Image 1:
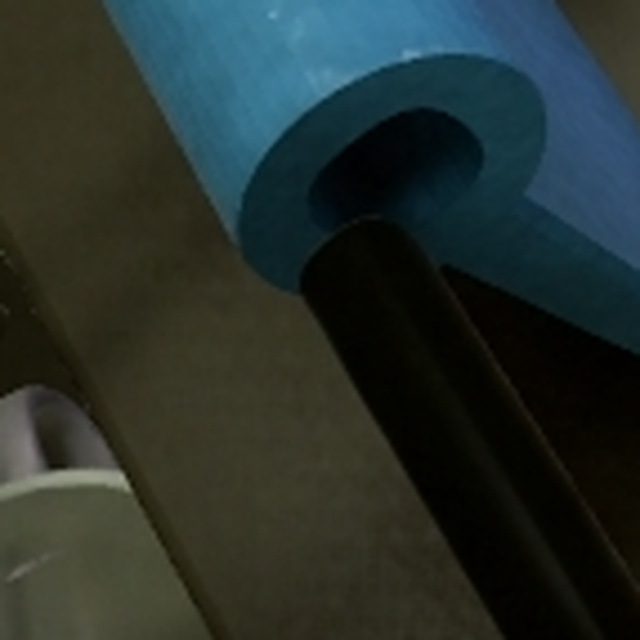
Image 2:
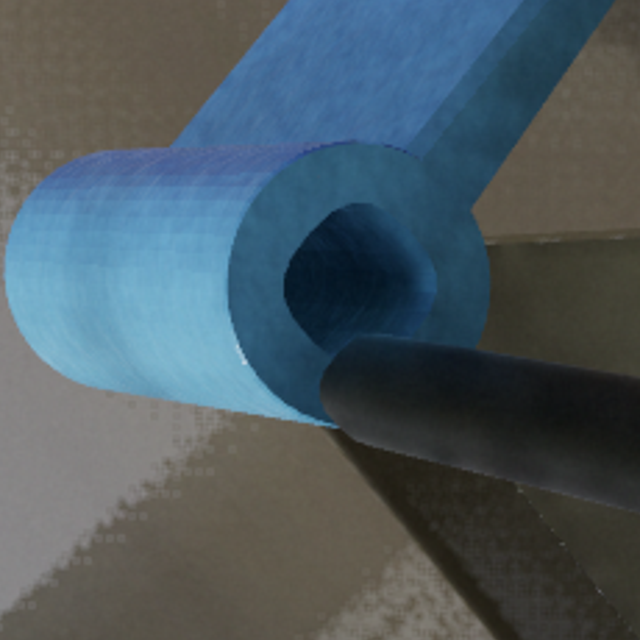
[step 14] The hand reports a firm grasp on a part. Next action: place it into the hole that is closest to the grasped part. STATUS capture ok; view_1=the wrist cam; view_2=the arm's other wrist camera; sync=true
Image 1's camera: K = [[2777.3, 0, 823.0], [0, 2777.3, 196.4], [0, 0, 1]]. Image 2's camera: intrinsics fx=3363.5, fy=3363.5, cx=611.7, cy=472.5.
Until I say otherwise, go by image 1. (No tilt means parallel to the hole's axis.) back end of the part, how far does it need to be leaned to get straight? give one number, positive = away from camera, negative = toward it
+3°
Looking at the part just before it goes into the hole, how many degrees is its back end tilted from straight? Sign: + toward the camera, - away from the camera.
+3°
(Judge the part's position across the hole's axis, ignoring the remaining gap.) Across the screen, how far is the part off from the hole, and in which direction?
4.9 mm to the left
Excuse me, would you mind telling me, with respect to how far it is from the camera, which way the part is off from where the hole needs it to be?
Too near the camera
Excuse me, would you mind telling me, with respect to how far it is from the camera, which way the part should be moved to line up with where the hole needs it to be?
Farther from the camera
